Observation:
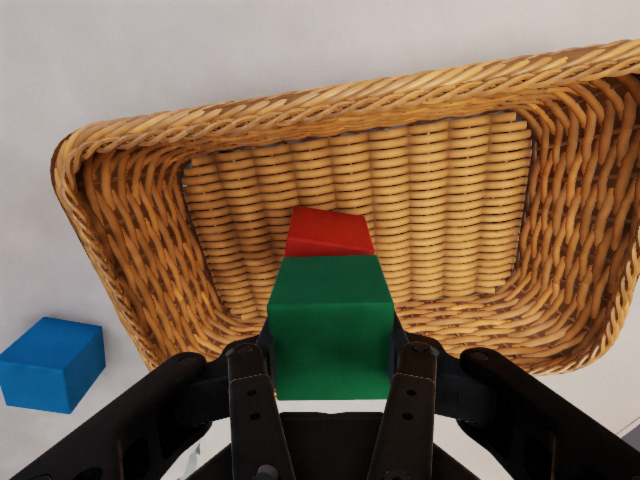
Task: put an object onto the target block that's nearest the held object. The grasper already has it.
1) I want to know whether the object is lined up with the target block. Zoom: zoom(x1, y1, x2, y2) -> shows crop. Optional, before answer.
zoom(270, 210, 470, 410)
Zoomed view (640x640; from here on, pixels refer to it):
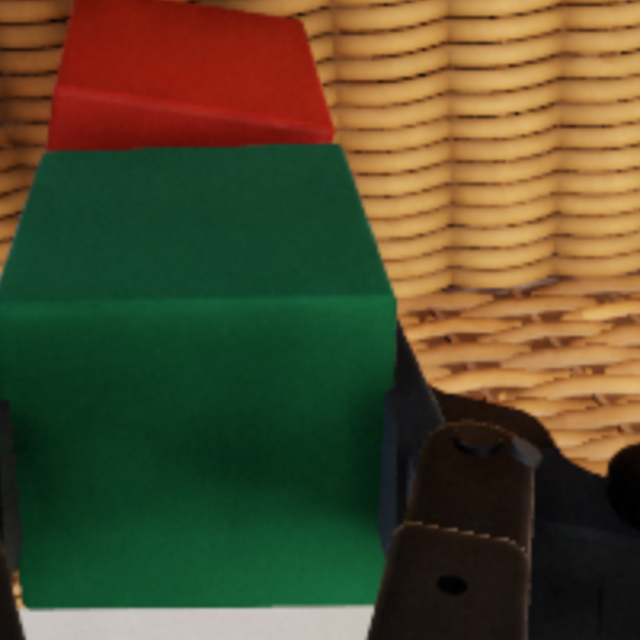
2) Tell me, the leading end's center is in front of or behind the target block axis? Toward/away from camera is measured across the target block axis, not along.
Behind
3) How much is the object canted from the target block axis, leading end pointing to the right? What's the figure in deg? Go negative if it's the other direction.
1
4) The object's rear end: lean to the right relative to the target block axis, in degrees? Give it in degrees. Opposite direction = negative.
-1
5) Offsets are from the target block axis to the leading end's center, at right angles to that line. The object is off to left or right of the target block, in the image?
Right
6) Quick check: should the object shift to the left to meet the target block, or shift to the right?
It should shift to the left.
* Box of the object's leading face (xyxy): [40, 139, 343, 394]
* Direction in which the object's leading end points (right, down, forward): [0.03, -0.34, 0.94]
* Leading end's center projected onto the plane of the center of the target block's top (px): (193, 237)
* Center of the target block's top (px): (173, 227)
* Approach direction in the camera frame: [0.00, -0.45, 0.89]
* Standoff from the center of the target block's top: 1.10 cm
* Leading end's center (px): (195, 273)
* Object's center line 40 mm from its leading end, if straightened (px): (203, 447)
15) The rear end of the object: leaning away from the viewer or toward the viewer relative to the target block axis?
Toward
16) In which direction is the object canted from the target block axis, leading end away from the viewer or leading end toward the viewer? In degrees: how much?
Away, 7°
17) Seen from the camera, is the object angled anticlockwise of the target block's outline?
Yes
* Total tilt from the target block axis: 7°
